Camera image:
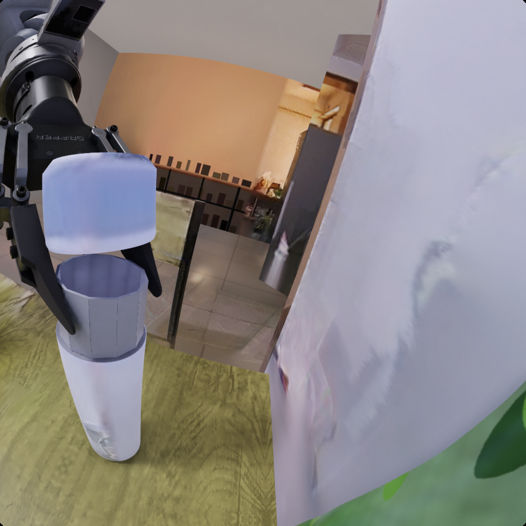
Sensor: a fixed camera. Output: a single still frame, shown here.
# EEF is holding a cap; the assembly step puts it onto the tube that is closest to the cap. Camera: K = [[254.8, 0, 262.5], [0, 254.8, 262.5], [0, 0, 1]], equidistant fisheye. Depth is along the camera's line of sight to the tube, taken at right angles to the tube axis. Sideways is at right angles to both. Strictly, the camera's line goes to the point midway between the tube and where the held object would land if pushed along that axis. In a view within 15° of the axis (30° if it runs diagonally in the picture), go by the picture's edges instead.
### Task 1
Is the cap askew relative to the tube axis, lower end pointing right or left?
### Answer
right
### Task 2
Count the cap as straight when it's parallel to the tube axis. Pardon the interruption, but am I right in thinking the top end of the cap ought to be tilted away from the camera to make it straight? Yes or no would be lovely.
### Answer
No
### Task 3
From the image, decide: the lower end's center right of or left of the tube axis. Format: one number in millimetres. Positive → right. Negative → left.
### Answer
-1
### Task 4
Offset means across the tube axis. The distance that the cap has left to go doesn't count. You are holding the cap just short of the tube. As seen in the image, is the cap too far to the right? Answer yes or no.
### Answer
No
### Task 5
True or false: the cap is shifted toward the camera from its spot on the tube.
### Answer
False
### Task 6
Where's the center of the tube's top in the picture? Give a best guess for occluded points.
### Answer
x=101, y=273
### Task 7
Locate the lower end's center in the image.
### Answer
x=100, y=239
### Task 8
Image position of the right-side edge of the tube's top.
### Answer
x=147, y=275
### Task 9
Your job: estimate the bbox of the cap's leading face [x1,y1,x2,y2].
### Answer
[47, 230, 155, 254]
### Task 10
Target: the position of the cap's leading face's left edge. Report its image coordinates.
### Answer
x=47, y=245
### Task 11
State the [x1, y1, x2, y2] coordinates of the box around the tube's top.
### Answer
[54, 253, 148, 299]
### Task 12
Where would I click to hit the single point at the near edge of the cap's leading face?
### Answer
x=97, y=253
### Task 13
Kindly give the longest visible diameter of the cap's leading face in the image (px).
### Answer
109
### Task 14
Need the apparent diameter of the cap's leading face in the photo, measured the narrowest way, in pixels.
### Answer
22
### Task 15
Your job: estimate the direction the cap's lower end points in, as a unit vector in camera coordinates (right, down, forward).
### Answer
[-0.07, 0.96, 0.28]
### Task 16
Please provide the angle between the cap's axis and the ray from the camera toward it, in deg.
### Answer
79.6
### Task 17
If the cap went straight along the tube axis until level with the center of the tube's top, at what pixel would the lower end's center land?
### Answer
x=98, y=271
